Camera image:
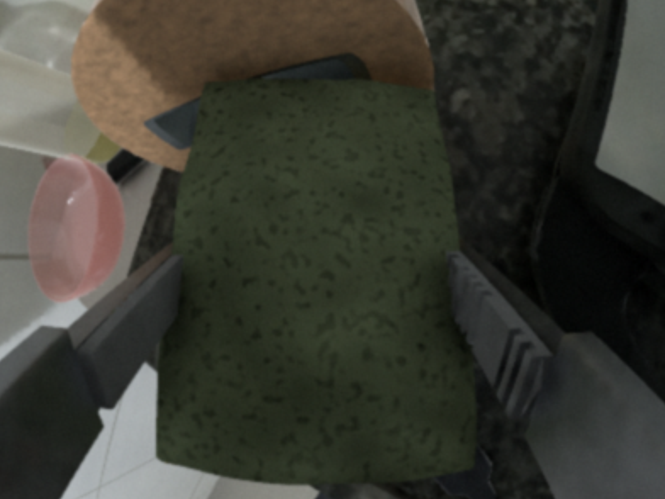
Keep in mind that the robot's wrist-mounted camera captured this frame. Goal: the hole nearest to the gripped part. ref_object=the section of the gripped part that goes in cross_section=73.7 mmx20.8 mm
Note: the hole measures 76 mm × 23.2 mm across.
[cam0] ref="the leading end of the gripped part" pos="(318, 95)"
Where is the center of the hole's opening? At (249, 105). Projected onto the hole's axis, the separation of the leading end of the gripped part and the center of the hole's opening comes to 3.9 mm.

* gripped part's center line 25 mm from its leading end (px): (317, 159)
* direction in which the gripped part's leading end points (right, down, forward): [0.02, -0.96, 0.28]
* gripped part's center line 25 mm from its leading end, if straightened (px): (320, 162)
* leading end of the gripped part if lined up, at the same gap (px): (248, 114)
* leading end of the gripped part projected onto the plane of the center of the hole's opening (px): (317, 86)
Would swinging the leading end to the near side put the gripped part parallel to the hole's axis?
yes
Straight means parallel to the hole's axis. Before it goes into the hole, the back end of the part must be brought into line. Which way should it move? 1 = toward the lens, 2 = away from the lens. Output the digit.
2
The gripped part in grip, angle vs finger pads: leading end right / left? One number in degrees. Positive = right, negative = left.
0
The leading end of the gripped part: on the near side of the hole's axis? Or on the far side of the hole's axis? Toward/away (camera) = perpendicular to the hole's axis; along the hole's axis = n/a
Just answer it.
near side
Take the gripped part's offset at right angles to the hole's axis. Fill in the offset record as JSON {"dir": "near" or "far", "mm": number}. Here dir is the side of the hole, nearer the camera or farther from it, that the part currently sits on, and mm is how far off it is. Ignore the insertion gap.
{"dir": "near", "mm": 11.5}
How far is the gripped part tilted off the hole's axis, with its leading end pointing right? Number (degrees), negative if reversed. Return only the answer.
2
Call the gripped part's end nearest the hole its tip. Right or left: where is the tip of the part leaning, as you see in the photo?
right
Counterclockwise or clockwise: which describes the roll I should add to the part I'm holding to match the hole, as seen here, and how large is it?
Counterclockwise, 21°.
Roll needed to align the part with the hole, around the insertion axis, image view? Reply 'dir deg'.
ccw 21
